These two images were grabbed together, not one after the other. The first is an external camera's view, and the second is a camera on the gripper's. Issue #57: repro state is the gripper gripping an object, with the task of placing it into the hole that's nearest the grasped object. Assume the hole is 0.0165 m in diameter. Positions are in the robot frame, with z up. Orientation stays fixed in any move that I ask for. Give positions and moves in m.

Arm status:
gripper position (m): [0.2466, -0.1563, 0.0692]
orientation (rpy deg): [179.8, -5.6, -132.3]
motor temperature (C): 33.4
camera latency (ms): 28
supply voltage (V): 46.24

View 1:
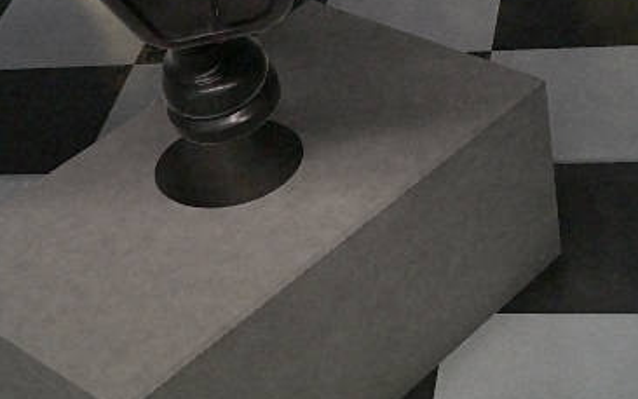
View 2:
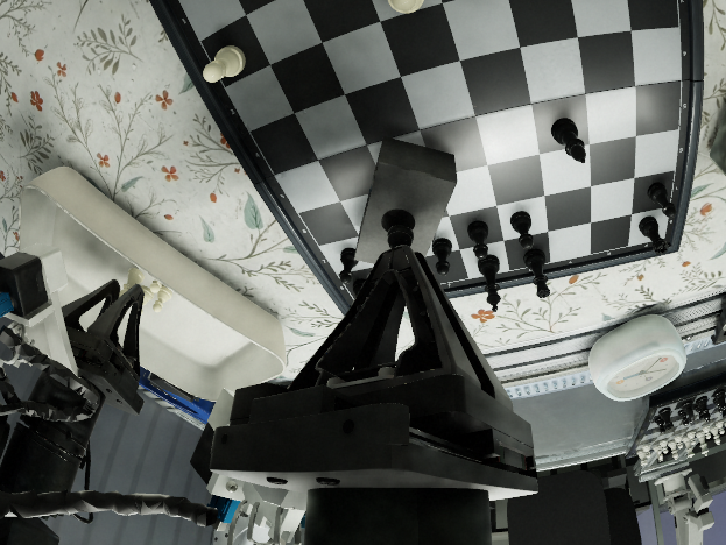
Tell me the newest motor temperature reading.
33.4 C
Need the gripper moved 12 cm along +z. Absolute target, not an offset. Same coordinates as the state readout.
[0.2466, -0.1563, 0.1892]
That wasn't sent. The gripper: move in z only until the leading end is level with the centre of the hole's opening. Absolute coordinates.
[0.2466, -0.1563, 0.0615]
